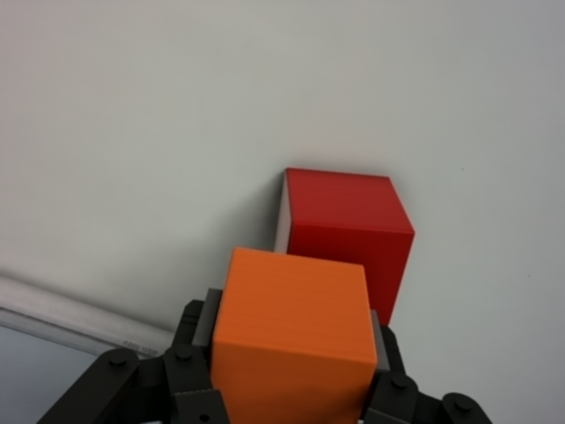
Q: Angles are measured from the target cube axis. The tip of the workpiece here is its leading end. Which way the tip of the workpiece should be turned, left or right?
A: It should be turned to the left.
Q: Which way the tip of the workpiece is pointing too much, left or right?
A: It points too much to the right.
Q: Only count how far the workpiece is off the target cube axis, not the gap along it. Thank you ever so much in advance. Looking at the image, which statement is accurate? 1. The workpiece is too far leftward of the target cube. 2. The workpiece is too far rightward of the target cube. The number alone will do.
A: 1
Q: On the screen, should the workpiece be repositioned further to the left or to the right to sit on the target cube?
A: It should be repositioned further to the right.
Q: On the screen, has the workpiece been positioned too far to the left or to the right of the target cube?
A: It has been positioned too far to the left.
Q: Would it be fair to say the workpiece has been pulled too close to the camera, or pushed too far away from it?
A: pushed
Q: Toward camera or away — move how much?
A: 1.7 mm toward the camera.
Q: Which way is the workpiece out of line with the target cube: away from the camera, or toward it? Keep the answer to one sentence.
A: It is out of line away from the camera.
